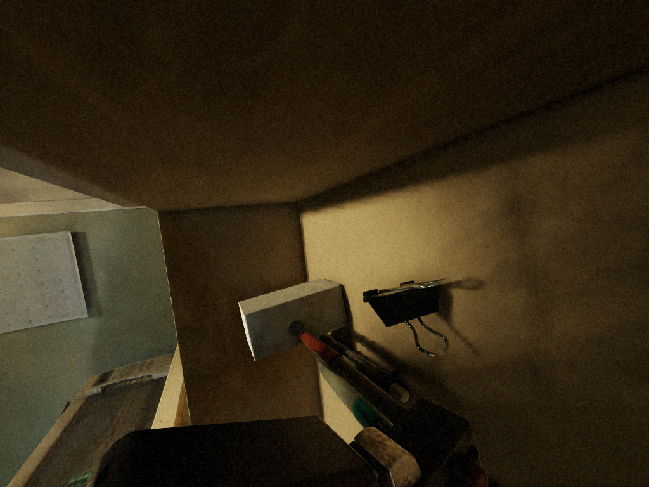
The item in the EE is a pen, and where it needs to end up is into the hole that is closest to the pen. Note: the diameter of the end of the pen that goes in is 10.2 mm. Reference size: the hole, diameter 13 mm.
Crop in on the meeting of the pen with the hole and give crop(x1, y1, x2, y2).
crop(260, 280, 360, 380)
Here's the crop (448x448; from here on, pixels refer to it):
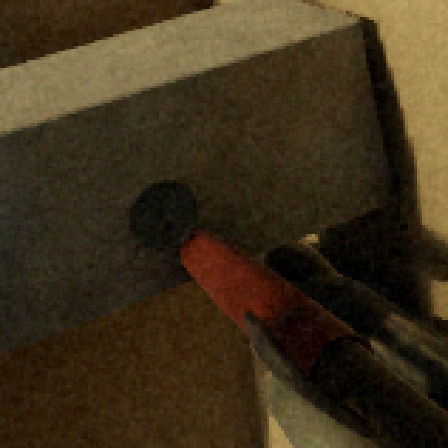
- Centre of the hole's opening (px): (164, 216)
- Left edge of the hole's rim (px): (129, 220)

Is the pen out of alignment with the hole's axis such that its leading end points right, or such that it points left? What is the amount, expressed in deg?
3.1 degrees left

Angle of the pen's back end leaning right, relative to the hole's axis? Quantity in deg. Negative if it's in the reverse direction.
+3.1

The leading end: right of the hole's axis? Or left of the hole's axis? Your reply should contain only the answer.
Right
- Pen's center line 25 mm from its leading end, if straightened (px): (247, 297)
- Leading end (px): (199, 249)
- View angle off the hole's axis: 24.1 degrees
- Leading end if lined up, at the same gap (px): (167, 219)
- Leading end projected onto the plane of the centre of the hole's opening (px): (195, 246)

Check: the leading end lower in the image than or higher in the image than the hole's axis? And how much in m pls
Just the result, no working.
0.0063 m lower

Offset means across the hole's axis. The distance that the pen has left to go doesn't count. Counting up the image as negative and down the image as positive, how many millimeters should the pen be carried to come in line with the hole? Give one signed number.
-6.3 mm
